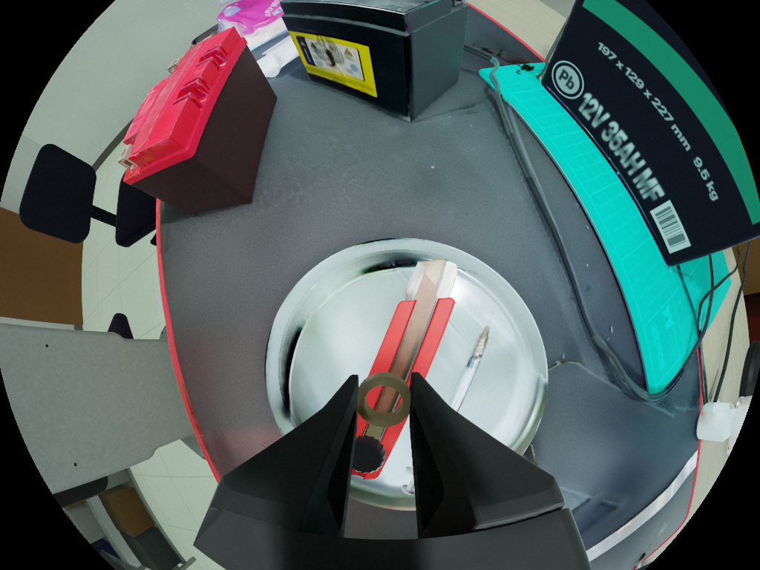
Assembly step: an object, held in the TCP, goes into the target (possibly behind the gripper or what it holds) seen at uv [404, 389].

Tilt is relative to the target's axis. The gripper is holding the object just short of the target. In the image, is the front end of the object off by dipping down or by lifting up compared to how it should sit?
up

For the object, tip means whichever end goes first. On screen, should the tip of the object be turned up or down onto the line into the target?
down

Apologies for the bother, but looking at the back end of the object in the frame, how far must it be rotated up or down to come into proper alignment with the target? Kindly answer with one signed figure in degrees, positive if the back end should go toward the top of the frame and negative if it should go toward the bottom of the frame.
+7.9°

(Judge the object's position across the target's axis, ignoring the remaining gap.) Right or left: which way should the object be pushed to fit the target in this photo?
It should be pushed to the right.

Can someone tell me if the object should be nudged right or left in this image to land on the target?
It should be nudged right.

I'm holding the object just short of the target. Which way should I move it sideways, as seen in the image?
Right.
